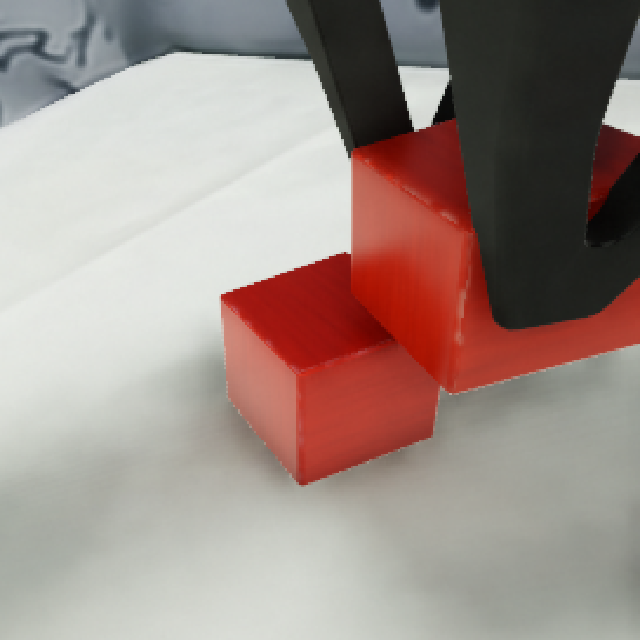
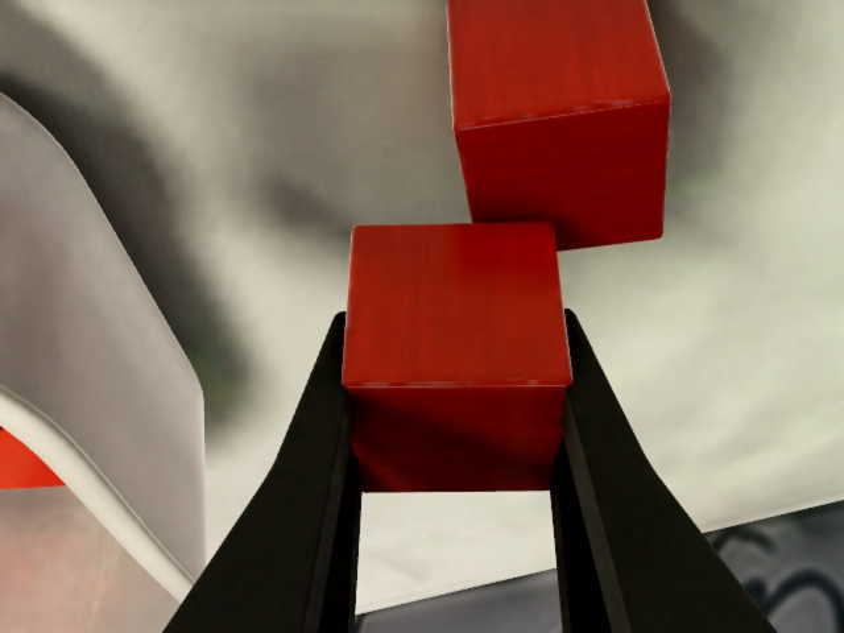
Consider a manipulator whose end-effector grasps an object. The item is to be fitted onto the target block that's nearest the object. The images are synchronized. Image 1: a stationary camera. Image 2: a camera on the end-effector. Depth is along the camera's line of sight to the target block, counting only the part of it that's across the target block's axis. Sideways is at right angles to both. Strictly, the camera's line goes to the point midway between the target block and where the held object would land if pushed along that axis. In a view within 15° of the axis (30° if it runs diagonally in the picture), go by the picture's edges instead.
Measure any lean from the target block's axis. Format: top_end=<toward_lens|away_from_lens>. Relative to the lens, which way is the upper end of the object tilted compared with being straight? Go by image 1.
top_end=toward_lens

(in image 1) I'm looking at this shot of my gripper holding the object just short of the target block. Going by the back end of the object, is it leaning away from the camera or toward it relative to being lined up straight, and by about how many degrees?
Toward the camera, 2°

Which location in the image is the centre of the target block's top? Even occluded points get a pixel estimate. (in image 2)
(566, 188)

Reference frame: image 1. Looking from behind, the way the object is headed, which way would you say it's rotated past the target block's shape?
Clockwise.

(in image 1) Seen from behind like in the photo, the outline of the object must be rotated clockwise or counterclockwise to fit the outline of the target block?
counterclockwise

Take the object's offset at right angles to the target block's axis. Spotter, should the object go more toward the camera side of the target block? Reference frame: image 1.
No

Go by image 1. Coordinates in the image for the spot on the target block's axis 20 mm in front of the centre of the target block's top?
(327, 216)

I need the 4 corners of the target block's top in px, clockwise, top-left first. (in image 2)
(451, 126), (674, 94), (665, 241), (478, 265)

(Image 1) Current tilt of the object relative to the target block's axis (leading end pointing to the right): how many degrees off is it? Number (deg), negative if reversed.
2

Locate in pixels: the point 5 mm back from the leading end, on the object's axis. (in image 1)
(485, 292)

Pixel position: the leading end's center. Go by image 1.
(481, 315)

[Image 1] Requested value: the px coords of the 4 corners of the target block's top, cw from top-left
(216, 292), (346, 248), (455, 318), (299, 374)

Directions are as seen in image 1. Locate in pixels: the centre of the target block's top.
(325, 304)

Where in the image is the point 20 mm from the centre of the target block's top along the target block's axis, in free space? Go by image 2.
(582, 291)

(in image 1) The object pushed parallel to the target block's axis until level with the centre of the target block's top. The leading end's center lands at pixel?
(479, 330)

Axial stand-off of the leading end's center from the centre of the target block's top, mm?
3 mm

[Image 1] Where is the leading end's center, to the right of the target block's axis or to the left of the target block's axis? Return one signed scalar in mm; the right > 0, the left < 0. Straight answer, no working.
26

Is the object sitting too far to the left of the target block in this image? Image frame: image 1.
No

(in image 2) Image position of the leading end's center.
(452, 285)

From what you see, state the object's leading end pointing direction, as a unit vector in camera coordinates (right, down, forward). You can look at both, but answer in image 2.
[0.00, -0.78, 0.63]

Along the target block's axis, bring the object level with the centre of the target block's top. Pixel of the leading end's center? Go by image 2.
(451, 270)
